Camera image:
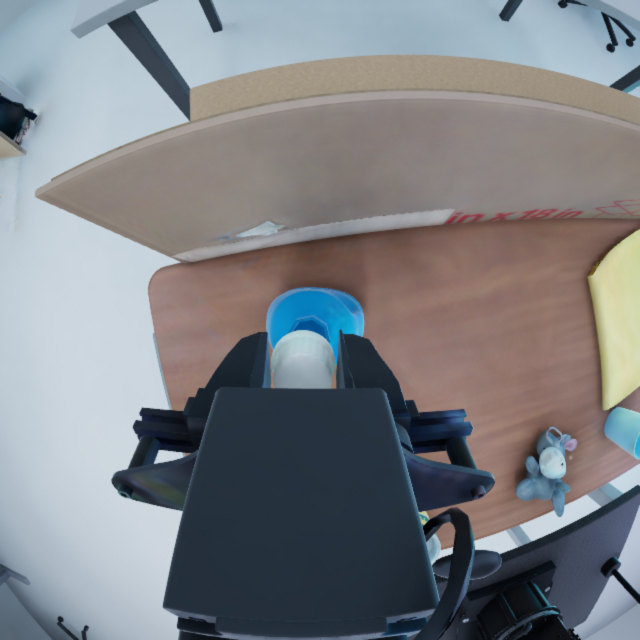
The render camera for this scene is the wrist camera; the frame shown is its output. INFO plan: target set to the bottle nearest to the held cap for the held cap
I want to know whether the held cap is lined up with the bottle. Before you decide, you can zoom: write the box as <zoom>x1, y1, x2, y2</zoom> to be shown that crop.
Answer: <zoom>220, 290, 360, 430</zoom>
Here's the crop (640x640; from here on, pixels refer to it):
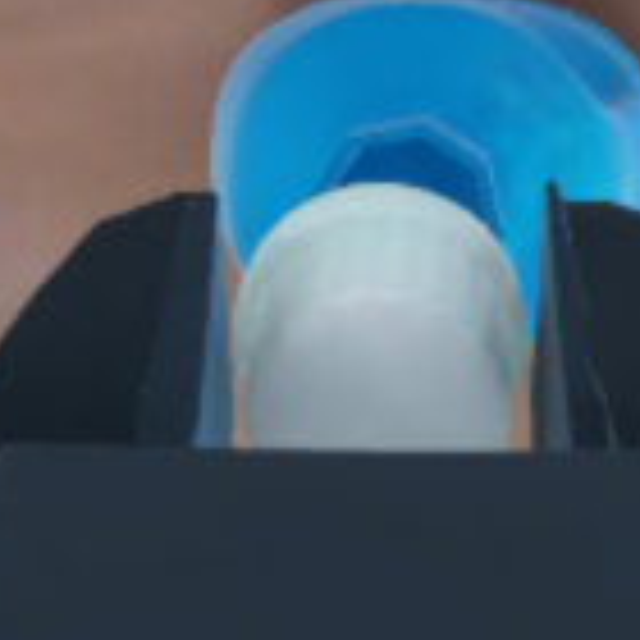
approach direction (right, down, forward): [0.02, -0.08, 1.00]
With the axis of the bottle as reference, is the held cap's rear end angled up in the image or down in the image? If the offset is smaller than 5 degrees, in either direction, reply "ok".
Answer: down
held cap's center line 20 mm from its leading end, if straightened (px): x=362, y=370
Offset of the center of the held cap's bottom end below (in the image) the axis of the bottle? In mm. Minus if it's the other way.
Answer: 6.2
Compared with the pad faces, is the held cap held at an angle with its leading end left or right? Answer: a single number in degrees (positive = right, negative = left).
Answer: 0.4
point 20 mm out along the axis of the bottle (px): x=392, y=251
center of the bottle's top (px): x=404, y=220
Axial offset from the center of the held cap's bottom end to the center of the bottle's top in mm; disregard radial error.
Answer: Hard to tell from nearly end-on: about 6 to 23 mm. A look from the side would help.
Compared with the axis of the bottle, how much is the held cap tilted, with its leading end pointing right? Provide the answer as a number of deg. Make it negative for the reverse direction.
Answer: -3.5
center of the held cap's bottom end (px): x=380, y=318
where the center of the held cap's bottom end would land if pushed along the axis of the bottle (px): x=394, y=279
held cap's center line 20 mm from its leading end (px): x=378, y=400
